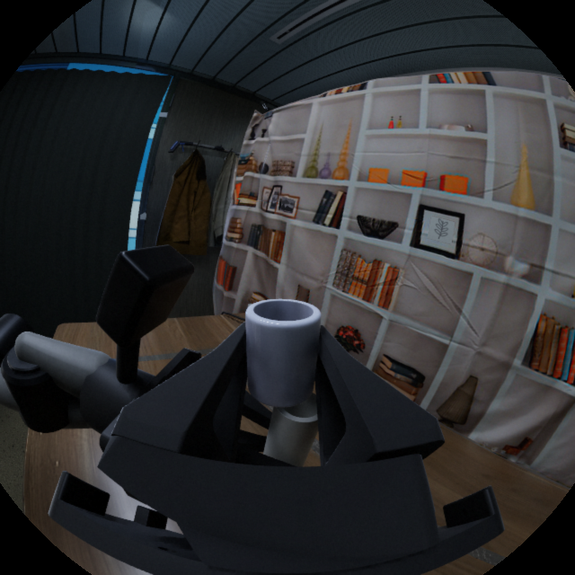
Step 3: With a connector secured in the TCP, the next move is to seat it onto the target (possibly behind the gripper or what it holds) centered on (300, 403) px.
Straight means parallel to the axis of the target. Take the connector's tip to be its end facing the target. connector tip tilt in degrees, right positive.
7.7
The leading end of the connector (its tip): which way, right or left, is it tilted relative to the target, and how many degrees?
Right, 7.7°
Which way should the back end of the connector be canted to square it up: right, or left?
It should be canted right.
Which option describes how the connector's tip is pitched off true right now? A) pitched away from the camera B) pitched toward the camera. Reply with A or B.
A
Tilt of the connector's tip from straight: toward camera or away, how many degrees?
Away, 1.8°
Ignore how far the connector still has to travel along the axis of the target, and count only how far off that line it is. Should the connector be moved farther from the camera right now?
No
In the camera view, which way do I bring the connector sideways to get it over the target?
To the right
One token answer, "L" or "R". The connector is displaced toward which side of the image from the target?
L
